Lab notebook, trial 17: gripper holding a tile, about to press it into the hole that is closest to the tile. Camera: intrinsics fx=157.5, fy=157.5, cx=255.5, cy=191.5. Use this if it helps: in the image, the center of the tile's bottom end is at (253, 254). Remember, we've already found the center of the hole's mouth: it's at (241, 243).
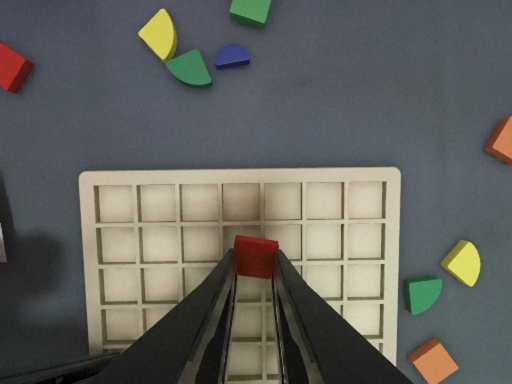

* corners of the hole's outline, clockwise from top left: (222, 225), (260, 225), (260, 261), (223, 262)
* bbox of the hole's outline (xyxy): [222, 225, 260, 262]
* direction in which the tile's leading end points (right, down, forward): [0.00, -0.33, 0.94]
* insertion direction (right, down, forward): [-0.01, -0.04, 1.00]
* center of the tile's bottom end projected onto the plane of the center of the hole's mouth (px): (253, 244)
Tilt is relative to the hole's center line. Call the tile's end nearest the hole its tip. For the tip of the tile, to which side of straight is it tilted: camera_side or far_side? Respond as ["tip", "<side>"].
["tip", "camera_side"]
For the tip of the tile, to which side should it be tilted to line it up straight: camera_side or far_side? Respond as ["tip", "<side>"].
["tip", "far_side"]
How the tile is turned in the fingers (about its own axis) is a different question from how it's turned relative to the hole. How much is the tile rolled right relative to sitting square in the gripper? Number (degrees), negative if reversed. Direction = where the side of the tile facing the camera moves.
10
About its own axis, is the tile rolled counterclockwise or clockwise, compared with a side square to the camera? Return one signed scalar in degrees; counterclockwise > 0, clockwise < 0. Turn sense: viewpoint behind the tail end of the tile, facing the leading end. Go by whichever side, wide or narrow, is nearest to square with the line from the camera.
-9
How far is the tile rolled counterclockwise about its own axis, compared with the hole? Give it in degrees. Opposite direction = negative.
-11
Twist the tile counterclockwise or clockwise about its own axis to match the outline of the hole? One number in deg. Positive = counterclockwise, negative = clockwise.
11
